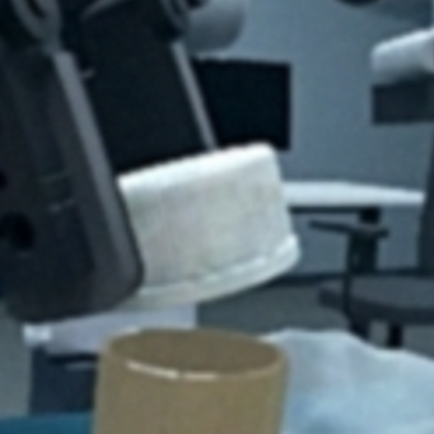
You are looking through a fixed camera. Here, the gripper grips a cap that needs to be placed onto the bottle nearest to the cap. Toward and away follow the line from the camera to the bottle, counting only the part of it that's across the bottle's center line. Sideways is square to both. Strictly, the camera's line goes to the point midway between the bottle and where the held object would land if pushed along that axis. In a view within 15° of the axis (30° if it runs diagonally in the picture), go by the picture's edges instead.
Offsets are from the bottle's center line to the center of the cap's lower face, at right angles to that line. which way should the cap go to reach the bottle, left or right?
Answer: right

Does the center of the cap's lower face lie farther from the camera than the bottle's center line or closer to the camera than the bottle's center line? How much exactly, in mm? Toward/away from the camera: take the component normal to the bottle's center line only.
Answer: Unclear from this view: probably between 2 mm farther and 12 mm farther. I'd look again from closer, or from another side.

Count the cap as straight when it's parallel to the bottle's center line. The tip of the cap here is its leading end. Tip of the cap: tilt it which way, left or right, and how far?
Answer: 15.5° to the left
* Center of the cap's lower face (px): (190, 279)
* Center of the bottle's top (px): (194, 349)
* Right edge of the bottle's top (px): (289, 355)
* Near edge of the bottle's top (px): (192, 377)
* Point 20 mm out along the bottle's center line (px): (203, 227)
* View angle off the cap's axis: 78.8 deg
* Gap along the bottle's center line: 11 mm
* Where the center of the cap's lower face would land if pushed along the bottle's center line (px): (186, 341)
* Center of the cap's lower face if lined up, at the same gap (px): (199, 285)
